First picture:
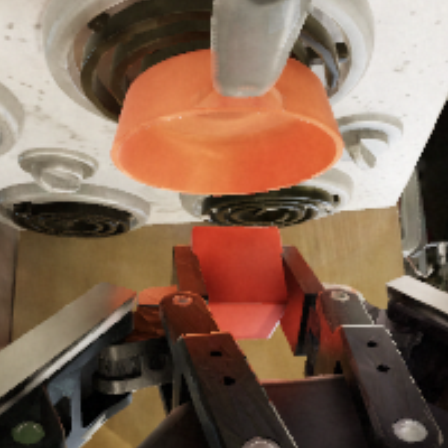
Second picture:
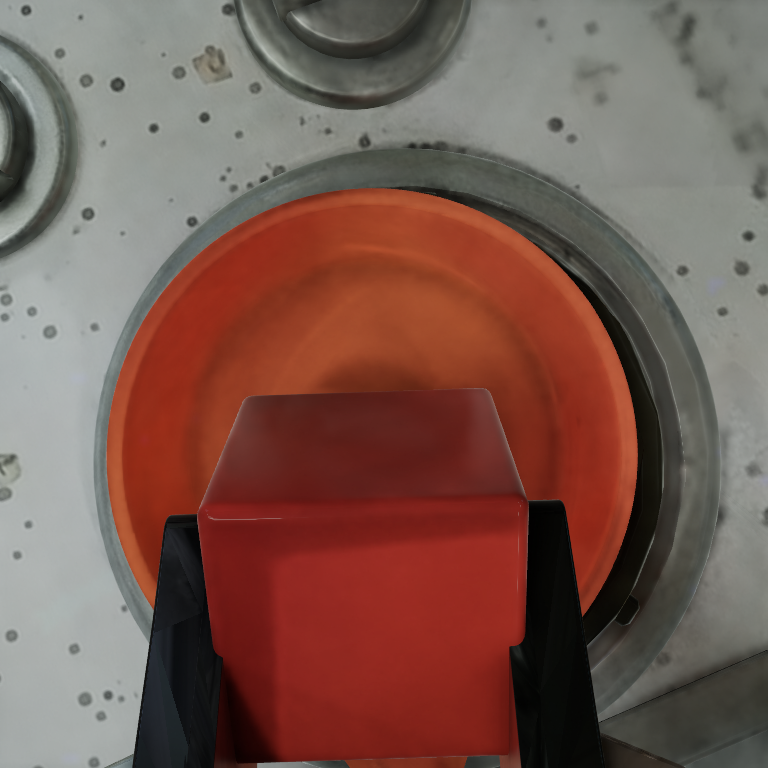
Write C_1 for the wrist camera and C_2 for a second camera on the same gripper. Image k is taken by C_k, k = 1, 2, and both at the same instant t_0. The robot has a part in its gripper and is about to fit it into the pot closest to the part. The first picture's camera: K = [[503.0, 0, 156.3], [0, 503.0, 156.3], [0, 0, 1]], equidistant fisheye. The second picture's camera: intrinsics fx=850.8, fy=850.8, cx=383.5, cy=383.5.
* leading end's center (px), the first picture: (229, 249)
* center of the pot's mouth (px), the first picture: (227, 160)
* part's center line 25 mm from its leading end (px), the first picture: (235, 312)
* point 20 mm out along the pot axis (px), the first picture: (229, 211)
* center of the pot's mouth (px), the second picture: (370, 454)
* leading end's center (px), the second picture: (371, 497)
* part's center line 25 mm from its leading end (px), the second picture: (369, 617)
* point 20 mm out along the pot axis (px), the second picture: (366, 462)
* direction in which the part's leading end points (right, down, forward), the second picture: [-0.01, -0.35, 0.94]
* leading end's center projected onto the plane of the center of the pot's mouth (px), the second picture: (375, 475)
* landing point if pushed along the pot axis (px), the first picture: (227, 157)

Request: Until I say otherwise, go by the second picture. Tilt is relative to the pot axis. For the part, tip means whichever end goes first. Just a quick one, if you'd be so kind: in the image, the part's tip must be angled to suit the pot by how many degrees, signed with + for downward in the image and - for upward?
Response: +22°

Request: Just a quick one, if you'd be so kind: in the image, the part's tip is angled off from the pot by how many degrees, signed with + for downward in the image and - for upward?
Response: -22°

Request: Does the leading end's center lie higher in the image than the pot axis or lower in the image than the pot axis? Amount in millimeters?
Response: lower, 3.5 mm

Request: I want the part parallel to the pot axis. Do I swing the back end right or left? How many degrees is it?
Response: left, 1°

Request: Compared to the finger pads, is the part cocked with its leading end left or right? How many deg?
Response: 0°

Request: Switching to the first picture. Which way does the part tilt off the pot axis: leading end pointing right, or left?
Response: left

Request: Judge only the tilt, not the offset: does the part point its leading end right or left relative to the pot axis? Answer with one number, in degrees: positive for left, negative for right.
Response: 4
